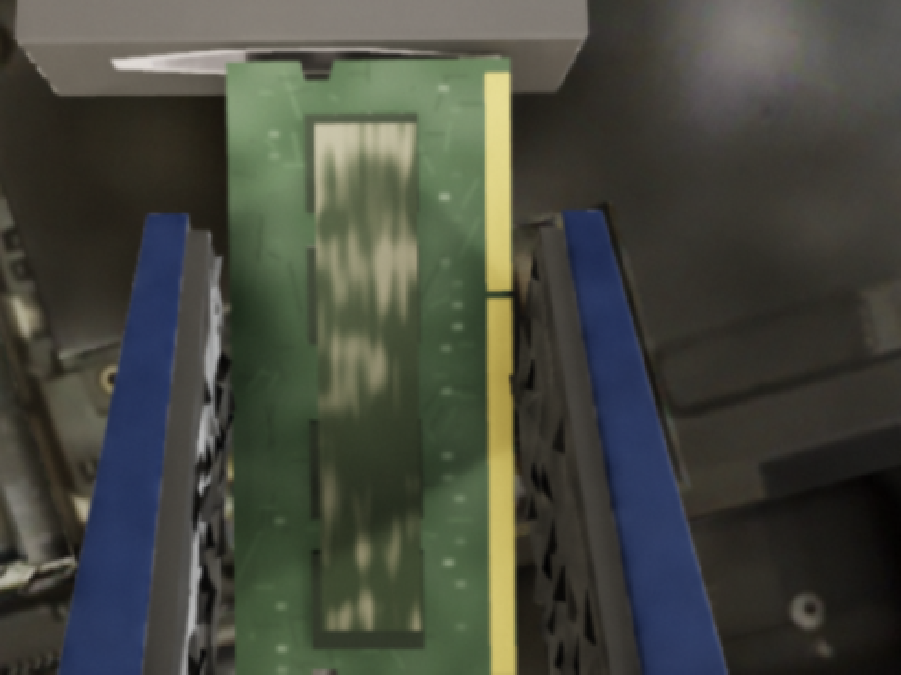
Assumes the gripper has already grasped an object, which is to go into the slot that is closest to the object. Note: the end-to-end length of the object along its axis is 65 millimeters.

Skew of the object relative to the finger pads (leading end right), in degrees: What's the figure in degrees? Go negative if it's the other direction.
0

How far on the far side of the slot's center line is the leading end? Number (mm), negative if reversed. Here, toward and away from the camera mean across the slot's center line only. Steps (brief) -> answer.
Leading end at [367, 60], slot at [305, 61]
Gap along the axis ≈ 1.1 mm
Pushed straight in, it lands at [367, 50]
Its miss has a component of 10.9 px closer to the camera
Scale that way ≈ 3.06 px/mm
Offset = 10.9 / 3.06 = 3.6 mm
Final answer: -3.6

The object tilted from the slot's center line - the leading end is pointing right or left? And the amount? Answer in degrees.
0°

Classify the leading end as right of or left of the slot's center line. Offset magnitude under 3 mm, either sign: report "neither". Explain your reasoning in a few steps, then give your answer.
Leading end at [367, 60], slot at [305, 61]
Gap along the axis ≈ 1.1 mm
Pushed straight in, it lands at [367, 50]
Its miss has a component of 61.9 px right
Scale that way ≈ 9.6 px/mm
Offset = 61.9 / 9.6 = 6.4 mm
Final answer: right

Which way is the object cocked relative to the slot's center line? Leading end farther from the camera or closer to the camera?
closer

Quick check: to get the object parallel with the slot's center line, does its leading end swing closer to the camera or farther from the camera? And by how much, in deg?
farther, 16°

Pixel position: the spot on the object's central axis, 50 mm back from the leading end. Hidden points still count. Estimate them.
[373, 543]

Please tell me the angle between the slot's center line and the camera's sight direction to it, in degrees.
72°

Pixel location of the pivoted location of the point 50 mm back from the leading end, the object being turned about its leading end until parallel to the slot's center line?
[373, 572]

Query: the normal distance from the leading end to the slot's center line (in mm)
7.4 mm
